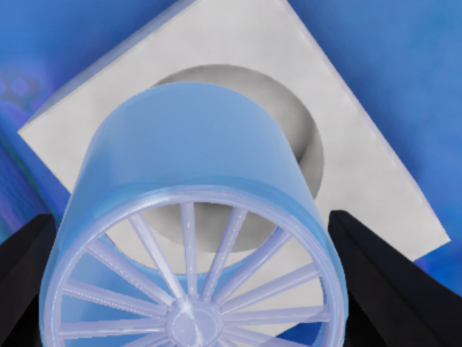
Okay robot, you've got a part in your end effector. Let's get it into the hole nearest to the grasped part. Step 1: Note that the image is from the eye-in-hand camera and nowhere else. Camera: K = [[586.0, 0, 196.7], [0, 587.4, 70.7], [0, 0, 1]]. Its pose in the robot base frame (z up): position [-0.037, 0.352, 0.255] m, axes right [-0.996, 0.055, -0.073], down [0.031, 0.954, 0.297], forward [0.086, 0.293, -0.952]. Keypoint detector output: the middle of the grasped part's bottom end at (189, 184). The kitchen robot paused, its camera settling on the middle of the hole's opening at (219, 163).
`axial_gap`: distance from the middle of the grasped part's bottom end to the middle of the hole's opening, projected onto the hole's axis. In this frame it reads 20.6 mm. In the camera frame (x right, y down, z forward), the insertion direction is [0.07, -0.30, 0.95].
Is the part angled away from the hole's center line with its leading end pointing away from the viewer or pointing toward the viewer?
Away
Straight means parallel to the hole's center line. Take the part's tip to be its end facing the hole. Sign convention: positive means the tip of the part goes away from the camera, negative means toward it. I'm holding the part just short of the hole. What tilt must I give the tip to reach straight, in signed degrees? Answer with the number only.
-3
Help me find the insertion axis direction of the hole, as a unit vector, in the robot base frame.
[0.00, 0.00, -1.00]
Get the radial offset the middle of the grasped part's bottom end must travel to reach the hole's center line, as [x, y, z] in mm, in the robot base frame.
[-6.9, 4.3, 0.0]
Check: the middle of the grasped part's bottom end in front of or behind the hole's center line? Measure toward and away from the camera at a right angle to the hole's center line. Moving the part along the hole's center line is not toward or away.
In front
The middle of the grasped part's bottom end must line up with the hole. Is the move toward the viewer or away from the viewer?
Away
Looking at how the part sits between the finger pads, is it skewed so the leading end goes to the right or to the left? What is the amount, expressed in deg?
Left, 1°
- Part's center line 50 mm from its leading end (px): (194, 309)
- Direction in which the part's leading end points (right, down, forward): [-0.03, -0.26, 0.97]
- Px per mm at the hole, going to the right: 3.4
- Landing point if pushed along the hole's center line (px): (195, 150)
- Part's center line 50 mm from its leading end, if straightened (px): (165, 318)
